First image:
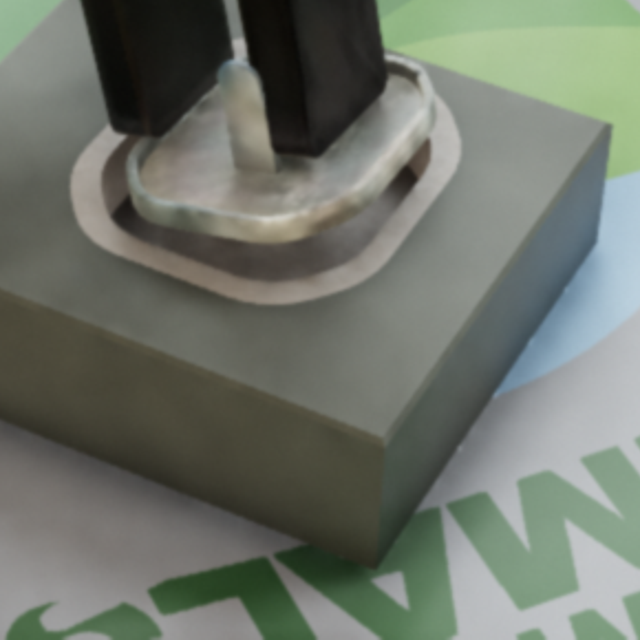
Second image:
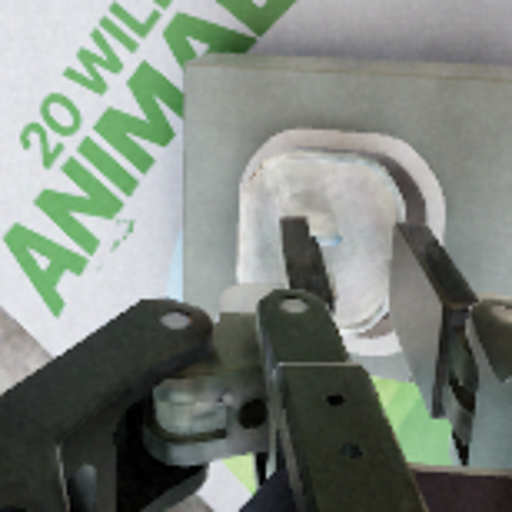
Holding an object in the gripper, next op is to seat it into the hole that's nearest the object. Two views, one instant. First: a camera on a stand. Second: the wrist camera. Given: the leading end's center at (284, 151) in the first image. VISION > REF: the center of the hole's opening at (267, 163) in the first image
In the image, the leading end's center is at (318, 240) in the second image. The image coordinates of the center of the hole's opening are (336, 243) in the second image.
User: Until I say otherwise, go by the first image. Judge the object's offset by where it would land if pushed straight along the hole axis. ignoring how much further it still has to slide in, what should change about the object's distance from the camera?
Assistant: make it farther
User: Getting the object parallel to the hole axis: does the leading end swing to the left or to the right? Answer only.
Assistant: left
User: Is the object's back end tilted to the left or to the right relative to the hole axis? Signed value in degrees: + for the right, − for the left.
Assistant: -11.0
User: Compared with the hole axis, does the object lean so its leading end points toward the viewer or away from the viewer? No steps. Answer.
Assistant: toward
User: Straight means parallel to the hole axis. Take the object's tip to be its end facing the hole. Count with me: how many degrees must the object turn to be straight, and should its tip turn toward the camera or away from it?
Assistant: 7.0 degrees, away from the camera.
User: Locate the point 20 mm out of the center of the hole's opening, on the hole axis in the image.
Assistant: (271, 38)
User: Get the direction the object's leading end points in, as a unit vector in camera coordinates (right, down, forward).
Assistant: [0.18, 0.83, 0.53]
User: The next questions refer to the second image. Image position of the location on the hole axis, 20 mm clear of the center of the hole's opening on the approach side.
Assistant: (322, 276)
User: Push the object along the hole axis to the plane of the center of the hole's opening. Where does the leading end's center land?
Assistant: (321, 233)
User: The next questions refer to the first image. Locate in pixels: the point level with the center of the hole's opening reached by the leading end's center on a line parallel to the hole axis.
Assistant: (283, 178)
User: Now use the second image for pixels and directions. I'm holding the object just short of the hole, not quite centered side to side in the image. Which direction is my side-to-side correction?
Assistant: Rightward.
